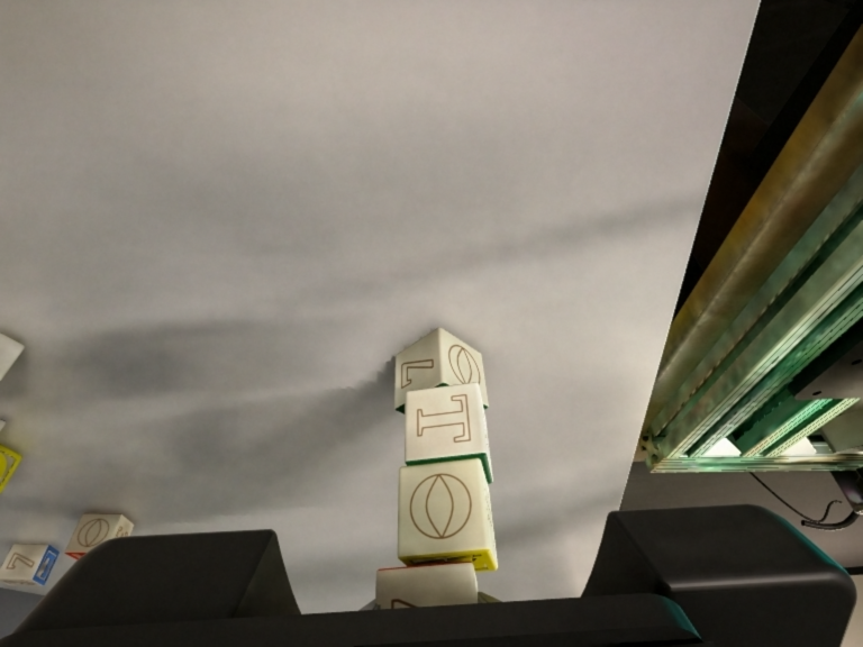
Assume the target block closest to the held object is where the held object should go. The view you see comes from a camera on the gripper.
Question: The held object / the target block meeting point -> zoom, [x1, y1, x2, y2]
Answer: [320, 427, 540, 647]
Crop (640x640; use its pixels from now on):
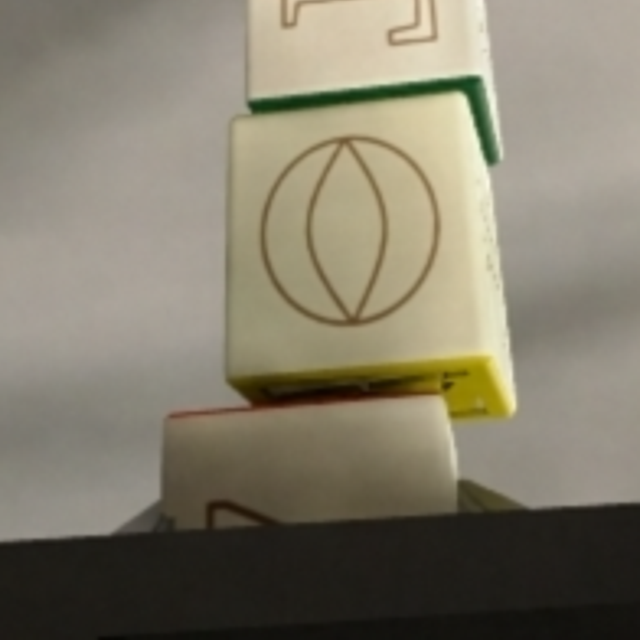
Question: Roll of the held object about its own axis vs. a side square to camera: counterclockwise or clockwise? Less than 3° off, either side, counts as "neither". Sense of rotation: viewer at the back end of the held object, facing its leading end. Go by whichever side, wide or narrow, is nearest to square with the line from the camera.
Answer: Counterclockwise
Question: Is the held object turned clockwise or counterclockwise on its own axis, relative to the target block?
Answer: Clockwise
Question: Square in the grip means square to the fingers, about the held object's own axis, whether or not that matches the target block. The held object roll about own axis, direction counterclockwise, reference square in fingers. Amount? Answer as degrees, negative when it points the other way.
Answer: 8
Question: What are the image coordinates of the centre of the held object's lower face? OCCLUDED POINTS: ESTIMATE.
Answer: [318, 427]
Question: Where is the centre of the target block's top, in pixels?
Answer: [378, 402]
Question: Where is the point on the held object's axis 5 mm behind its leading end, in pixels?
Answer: [320, 478]
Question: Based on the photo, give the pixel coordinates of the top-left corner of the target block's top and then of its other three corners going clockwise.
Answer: [219, 384], [495, 360], [518, 418], [281, 438]
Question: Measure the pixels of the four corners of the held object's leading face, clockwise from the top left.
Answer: [159, 411], [443, 386], [454, 441], [212, 461]
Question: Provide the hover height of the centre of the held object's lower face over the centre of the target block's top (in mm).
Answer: 2 mm
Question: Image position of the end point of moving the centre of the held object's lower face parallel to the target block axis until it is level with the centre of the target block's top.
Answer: [317, 405]
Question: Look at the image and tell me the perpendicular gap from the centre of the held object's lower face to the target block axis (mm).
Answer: 7 mm
